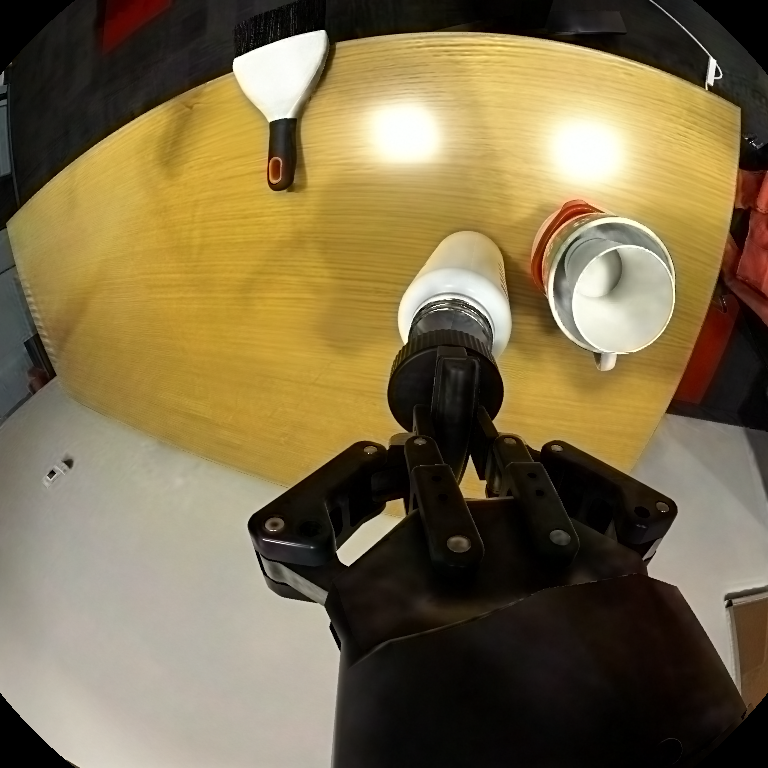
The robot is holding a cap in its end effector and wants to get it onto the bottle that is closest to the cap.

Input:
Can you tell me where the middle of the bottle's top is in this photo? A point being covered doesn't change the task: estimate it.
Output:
(448, 347)
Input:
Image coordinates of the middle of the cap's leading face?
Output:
(444, 378)
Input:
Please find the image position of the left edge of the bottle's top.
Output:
(407, 336)
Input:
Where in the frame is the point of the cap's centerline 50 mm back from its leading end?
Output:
(448, 429)
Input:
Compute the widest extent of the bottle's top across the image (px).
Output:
85 px
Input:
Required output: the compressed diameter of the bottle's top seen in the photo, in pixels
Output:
73 px
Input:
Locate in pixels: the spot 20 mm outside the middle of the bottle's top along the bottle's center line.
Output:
(444, 361)
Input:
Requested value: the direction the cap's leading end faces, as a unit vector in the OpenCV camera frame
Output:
[0.10, -0.54, 0.84]
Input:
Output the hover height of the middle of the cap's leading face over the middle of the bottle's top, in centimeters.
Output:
2.87 cm
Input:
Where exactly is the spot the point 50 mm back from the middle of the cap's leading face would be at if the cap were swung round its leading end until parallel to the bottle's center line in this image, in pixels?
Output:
(430, 431)
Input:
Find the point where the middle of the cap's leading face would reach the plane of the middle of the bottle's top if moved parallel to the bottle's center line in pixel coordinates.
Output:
(449, 356)
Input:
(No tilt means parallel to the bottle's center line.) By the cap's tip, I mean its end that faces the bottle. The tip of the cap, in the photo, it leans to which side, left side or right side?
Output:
left
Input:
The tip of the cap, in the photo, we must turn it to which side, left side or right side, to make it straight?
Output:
right
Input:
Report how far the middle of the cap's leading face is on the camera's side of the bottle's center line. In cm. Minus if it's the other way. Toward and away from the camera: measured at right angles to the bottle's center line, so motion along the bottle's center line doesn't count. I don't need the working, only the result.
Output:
-0.64
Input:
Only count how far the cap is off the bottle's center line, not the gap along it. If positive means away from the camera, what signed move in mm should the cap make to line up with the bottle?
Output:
-6.4 mm
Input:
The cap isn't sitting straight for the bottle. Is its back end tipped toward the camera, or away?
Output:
Toward
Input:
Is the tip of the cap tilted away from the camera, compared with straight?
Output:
Yes
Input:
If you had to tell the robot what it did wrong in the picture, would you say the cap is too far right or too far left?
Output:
I'd say it's too far right.
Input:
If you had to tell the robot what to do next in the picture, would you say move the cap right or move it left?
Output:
I'd say move it left.
